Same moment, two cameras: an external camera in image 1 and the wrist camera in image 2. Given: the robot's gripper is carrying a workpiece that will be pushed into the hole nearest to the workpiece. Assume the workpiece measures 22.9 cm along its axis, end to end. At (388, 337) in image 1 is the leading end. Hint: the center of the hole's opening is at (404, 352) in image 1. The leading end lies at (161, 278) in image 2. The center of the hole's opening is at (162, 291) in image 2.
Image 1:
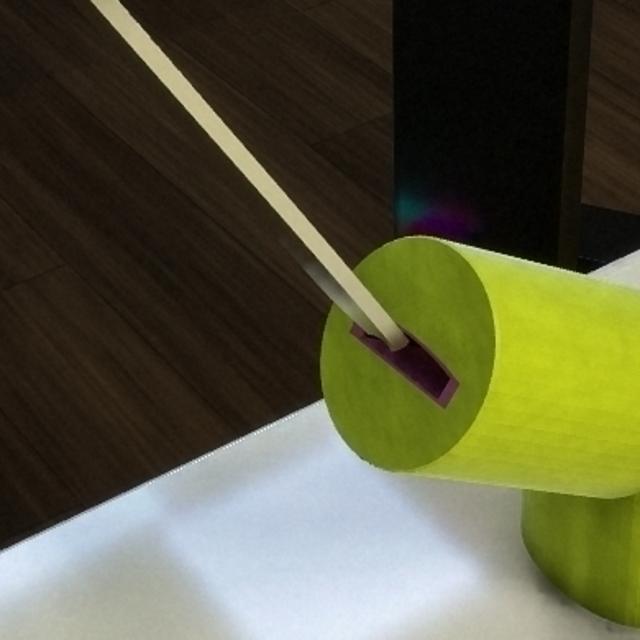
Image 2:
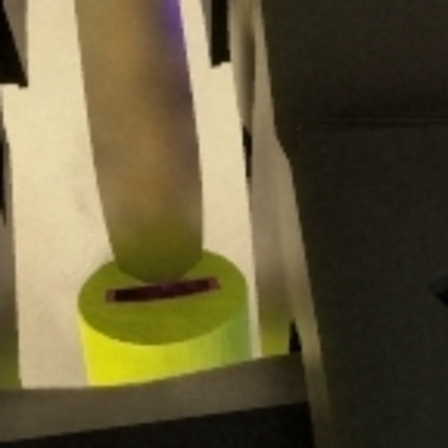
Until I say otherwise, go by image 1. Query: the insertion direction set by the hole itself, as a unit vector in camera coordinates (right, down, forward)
[0.72, 0.20, 0.66]
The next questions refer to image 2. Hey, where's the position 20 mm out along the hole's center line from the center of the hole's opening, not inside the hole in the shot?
(152, 204)
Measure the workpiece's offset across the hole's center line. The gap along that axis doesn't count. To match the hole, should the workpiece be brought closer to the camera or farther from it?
Farther
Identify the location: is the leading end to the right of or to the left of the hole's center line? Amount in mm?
0 mm
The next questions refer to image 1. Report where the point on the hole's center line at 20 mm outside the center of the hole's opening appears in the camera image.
(306, 334)
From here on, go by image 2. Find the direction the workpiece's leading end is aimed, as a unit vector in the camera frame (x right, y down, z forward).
[0.04, 0.60, 0.80]
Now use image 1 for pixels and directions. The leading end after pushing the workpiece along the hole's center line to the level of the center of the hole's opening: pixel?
(408, 341)
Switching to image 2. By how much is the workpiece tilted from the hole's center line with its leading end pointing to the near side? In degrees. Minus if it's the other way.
-25
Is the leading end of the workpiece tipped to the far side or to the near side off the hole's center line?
Far side
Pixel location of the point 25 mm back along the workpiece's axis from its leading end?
(152, 204)
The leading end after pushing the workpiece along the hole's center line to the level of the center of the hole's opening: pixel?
(163, 296)
